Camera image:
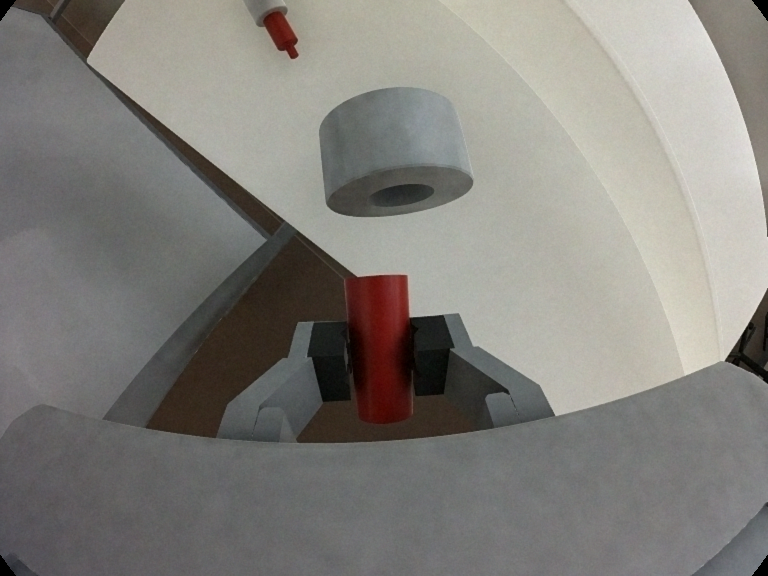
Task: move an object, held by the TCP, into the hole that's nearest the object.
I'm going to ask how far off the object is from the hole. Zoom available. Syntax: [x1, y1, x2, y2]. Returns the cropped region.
[220, 110, 550, 440]
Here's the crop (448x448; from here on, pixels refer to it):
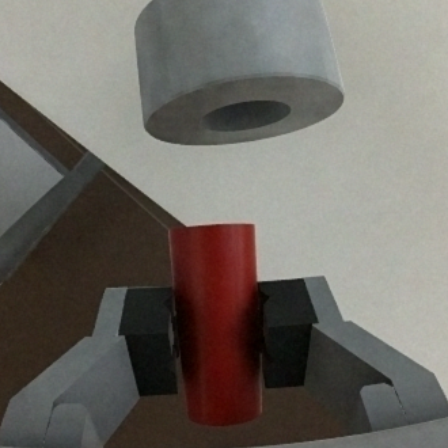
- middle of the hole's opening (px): (245, 117)
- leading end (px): (211, 227)
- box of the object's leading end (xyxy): [168, 223, 254, 231]
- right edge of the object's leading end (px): (254, 224)
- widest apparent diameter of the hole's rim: 92 px
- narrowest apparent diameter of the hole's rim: 28 px
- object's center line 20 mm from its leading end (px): (217, 318)
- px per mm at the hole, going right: 4.4
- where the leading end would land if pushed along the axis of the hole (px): (196, 123)
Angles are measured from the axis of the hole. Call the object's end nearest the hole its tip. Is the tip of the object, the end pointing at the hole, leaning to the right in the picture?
Yes
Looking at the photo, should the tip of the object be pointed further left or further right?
It should be pointed further left.
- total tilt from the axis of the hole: 4°
